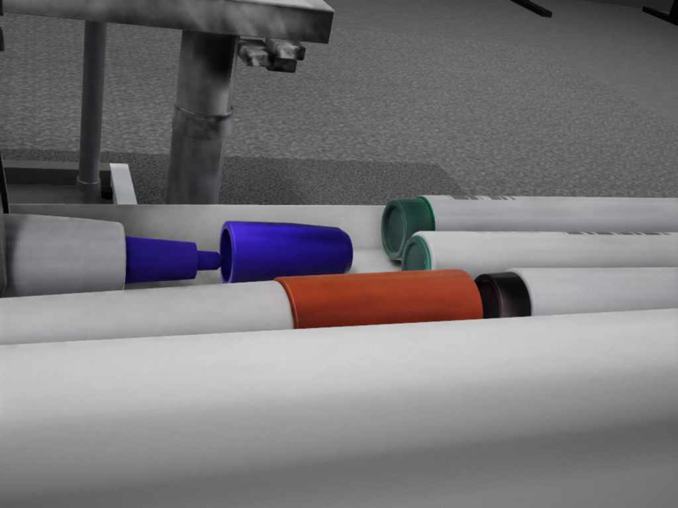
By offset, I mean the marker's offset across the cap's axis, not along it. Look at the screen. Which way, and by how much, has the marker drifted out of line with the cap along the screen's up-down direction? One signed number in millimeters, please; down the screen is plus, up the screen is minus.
+1.2 mm

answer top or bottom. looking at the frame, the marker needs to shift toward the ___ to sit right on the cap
top

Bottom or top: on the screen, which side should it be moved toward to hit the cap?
top

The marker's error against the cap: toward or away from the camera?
Toward

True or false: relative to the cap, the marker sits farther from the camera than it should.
False

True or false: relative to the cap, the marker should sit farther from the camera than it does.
True

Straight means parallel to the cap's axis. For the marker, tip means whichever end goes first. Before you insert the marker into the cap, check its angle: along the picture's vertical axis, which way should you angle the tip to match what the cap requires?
Up

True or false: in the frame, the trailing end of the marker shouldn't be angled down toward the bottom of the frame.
False
